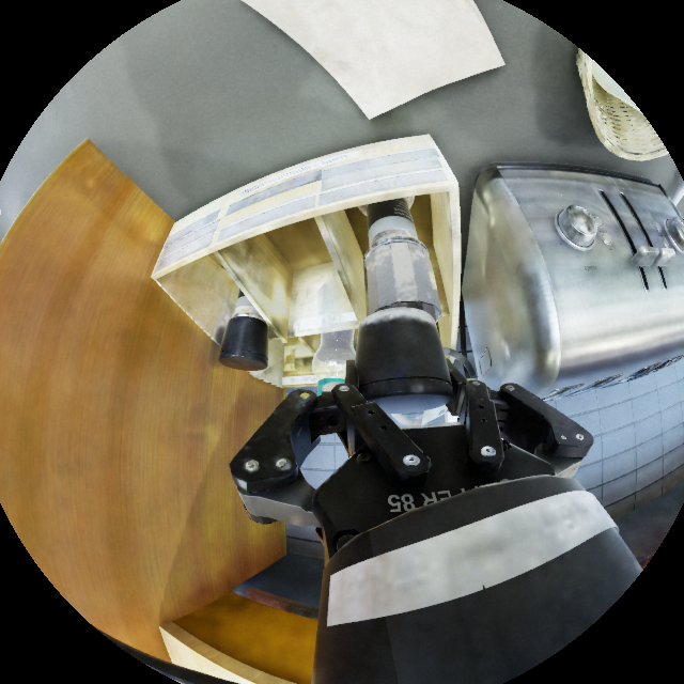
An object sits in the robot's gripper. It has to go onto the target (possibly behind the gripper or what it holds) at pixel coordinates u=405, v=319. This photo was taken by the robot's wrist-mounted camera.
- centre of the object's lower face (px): (396, 327)
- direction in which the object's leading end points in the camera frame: [0.02, -0.91, 0.42]
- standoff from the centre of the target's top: 6.8 mm
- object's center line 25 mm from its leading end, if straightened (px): (400, 364)
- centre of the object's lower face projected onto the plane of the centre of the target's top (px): (396, 317)
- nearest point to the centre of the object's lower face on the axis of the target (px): (406, 328)
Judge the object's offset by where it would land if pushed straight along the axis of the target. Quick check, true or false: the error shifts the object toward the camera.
True
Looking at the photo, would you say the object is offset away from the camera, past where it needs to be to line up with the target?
No
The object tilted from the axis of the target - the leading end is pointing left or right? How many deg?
0 deg
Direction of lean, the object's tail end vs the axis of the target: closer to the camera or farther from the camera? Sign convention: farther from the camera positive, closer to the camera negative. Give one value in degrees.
-3
